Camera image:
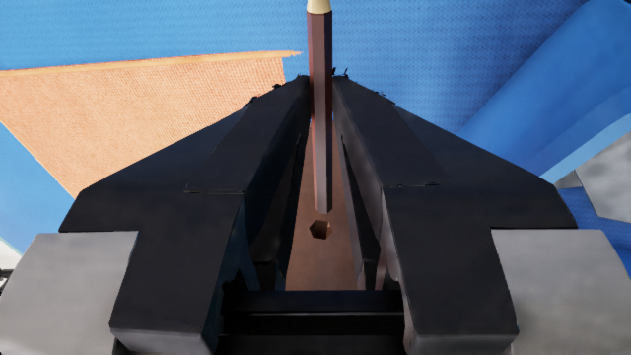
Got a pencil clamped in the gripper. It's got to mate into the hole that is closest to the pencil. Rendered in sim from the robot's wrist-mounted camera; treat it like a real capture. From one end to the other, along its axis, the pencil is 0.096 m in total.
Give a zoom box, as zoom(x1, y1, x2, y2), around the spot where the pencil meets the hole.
zoom(280, 150, 410, 280)
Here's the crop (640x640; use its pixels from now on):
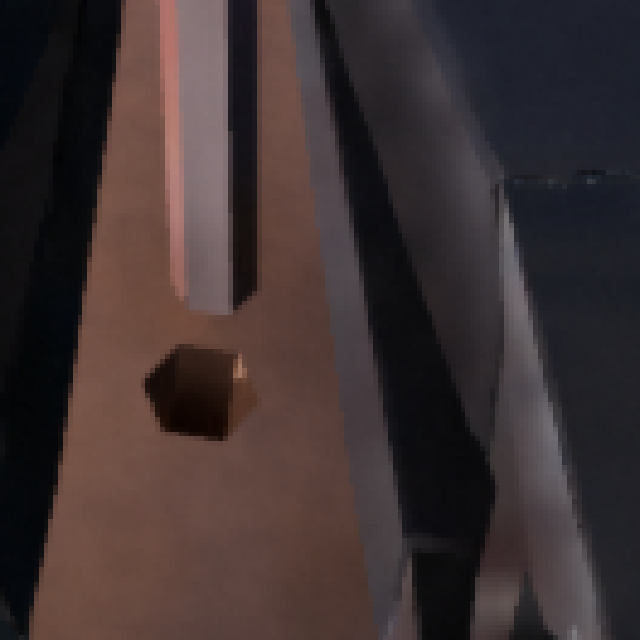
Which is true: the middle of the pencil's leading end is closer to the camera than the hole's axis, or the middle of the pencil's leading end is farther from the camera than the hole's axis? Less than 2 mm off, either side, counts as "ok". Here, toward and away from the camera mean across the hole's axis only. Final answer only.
ok
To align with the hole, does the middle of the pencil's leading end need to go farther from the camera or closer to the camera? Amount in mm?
closer, 0.2 mm
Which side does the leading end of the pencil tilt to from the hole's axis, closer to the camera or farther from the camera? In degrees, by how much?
closer, 6°
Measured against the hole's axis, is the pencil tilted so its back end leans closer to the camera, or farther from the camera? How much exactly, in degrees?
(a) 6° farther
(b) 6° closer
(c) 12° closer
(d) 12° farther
a
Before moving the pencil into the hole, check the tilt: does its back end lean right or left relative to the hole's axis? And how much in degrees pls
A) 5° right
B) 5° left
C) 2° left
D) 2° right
B
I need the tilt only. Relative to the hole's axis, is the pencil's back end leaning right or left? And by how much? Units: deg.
left, 5°
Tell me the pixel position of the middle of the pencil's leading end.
x=214, y=288
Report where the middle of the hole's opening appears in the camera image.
x=200, y=391
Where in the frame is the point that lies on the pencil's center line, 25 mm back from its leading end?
x=211, y=47
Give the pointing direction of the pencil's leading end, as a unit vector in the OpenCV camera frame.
[0.02, 0.74, 0.67]
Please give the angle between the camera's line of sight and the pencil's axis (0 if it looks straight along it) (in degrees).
43°
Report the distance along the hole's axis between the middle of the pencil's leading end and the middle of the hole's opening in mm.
14.6 mm
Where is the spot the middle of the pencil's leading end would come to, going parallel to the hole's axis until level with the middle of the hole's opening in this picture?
x=201, y=390
